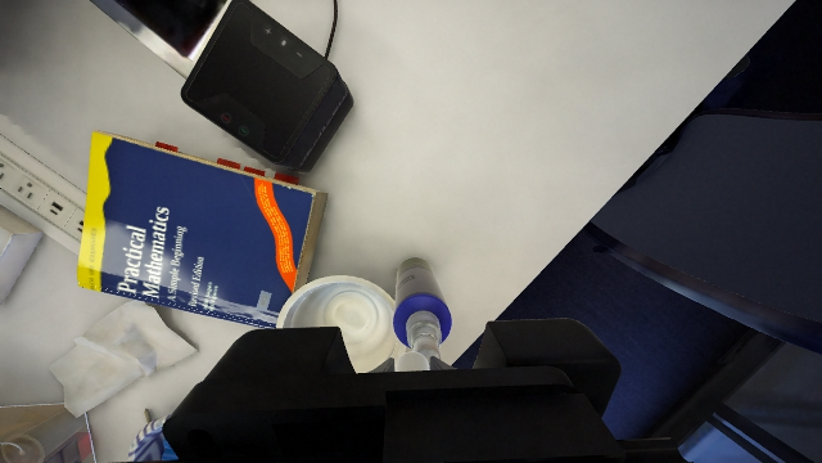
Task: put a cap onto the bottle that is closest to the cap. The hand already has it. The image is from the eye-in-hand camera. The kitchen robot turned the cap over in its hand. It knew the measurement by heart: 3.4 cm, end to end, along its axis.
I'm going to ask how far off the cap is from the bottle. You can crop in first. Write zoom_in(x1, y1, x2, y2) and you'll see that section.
zoom_in(340, 290, 470, 420)
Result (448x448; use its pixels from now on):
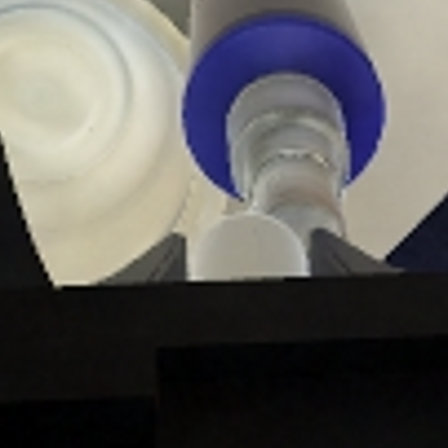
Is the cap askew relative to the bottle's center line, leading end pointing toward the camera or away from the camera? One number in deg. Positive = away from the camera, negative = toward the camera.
+15
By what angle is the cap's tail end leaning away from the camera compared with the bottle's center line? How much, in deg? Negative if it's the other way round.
-15
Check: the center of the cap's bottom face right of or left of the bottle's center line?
Left
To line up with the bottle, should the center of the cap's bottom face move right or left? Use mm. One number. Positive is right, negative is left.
+10.6
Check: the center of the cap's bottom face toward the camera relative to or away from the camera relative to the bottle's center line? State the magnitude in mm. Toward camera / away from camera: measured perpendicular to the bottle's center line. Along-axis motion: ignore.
Away, 1.8 mm
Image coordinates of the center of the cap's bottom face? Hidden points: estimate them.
(249, 274)
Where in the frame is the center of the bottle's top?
(303, 249)
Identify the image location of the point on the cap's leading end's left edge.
(189, 281)
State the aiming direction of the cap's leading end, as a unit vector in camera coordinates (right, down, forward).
[-0.01, 0.12, 0.99]
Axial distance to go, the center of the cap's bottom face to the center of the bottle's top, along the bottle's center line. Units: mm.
2.7 mm
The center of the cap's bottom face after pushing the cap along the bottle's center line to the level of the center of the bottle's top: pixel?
(248, 264)
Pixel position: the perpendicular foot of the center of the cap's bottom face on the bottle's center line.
(304, 258)
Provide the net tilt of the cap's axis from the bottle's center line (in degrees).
15 degrees
